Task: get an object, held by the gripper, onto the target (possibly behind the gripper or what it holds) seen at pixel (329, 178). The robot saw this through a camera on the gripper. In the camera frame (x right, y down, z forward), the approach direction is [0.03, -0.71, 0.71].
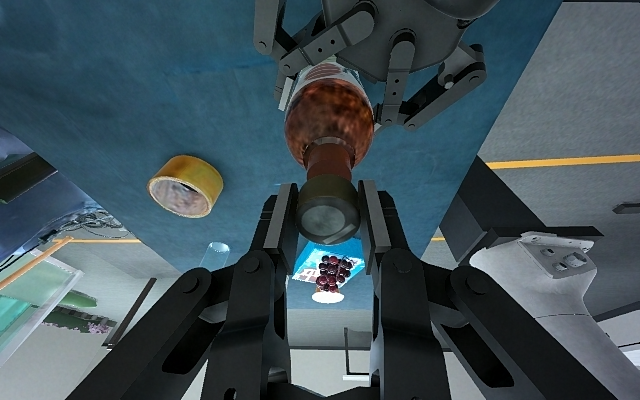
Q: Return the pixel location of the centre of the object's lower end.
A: (328, 200)
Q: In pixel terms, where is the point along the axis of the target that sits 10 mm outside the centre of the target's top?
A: (329, 190)
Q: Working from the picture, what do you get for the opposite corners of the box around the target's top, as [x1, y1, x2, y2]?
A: [306, 159, 351, 194]
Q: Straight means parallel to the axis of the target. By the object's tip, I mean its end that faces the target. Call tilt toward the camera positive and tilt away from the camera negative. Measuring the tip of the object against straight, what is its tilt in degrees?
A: -10°
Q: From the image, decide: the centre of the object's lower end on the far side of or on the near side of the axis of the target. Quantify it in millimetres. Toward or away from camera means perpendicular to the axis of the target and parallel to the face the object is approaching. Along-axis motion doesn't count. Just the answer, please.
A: 3 mm to the far side
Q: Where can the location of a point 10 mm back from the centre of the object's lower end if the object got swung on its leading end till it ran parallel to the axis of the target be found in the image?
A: (328, 215)
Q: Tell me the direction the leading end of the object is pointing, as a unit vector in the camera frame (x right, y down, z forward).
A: [0.04, -0.57, 0.82]
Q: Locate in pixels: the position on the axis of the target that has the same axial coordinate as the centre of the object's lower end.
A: (329, 196)
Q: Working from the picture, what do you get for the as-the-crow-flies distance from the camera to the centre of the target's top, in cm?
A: 11.2 cm
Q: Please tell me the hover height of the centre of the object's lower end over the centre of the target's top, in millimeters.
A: 15
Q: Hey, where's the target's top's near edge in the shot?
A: (328, 159)
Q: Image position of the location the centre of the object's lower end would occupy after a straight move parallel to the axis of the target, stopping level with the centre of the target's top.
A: (328, 182)
